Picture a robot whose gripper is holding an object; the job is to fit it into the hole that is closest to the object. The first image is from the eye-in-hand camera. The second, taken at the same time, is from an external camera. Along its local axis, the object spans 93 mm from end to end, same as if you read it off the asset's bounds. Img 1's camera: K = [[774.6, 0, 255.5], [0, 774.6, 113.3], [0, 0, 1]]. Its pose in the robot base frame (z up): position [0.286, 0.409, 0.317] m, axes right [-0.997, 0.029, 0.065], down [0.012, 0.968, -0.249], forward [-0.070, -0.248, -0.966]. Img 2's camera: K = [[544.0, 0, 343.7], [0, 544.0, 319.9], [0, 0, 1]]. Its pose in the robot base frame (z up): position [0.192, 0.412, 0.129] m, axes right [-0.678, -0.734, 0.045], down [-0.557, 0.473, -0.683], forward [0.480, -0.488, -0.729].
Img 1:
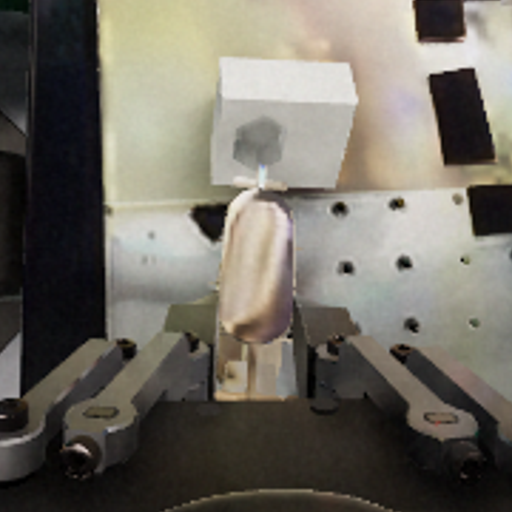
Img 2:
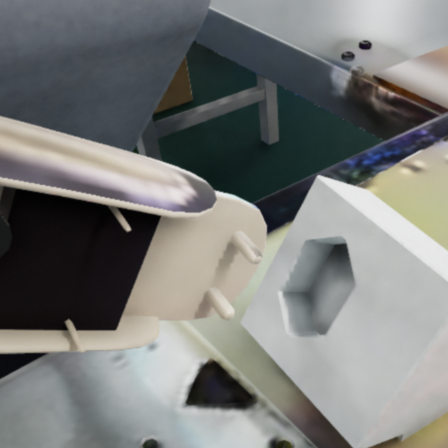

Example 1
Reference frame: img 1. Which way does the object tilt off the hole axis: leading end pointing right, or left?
right
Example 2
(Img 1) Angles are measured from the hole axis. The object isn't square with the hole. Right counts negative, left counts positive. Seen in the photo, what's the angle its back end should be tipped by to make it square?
-6°
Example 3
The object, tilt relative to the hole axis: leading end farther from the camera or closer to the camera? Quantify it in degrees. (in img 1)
0°
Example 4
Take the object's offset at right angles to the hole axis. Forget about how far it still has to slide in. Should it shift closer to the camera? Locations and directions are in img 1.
No
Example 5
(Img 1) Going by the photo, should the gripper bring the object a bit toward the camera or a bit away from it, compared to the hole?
A bit away from the camera, 4 mm.
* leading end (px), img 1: (258, 178)
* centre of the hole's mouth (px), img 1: (259, 144)
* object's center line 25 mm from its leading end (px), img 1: (255, 235)
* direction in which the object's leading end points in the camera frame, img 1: [0.04, -0.68, 0.73]
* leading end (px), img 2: (255, 266)
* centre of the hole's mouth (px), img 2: (314, 288)
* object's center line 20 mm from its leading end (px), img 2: (170, 256)
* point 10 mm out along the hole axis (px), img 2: (286, 287)
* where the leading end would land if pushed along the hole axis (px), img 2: (316, 271)
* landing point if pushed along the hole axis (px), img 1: (255, 137)
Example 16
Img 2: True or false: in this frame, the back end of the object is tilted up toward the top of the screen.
True
